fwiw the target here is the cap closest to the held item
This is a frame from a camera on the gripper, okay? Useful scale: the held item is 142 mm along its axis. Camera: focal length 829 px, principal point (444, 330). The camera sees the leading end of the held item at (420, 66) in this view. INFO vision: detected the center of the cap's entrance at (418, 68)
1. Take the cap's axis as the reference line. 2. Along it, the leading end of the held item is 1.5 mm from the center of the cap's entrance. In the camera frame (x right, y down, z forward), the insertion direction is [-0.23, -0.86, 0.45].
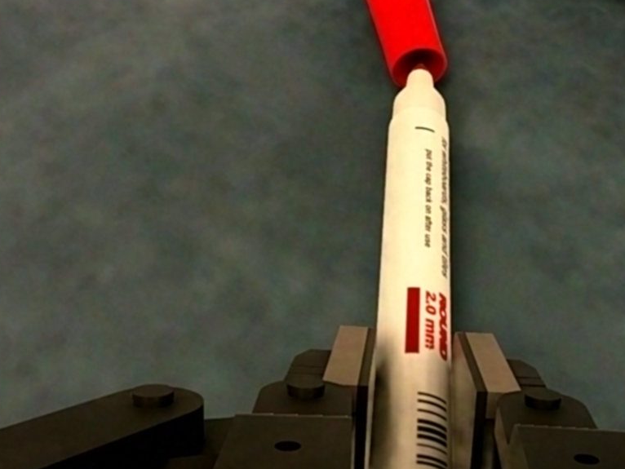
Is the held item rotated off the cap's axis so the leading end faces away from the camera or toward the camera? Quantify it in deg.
away, 12°
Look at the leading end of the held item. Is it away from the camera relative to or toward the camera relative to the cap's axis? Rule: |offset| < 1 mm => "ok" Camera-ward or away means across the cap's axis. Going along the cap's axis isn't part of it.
toward
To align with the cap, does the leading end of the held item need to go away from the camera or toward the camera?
away
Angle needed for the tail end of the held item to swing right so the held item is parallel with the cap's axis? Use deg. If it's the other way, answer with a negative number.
+11
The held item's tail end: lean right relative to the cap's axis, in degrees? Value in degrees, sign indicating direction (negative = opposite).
-11
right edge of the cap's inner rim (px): (442, 60)
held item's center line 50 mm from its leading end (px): (417, 199)
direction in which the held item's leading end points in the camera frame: [0.00, -0.80, 0.61]
